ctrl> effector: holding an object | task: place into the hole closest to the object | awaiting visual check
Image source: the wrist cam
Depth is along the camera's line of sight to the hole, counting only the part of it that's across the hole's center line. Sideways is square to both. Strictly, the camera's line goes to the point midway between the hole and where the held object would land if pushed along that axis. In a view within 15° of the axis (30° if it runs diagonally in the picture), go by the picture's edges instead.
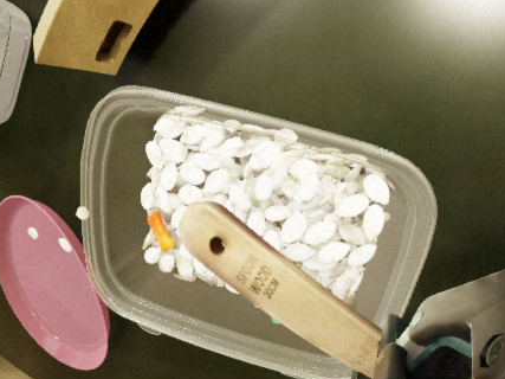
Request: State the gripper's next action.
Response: Tilt the object's tail end 15° left, pivoting on its leading end. Roll it 9° counterclockwise, as seen from its tail end. Shift the object 5.9 mm right and 3.2 mm towards the camera. Then slide it straight in.
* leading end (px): (187, 213)
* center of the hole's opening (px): (113, 42)
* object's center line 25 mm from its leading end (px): (230, 250)
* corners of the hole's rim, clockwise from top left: (114, 19), (134, 25), (112, 64), (93, 60)
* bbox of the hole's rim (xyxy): [93, 19, 134, 64]
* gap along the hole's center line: 125.3 mm
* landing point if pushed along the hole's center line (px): (106, 51)
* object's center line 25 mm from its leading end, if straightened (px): (219, 262)
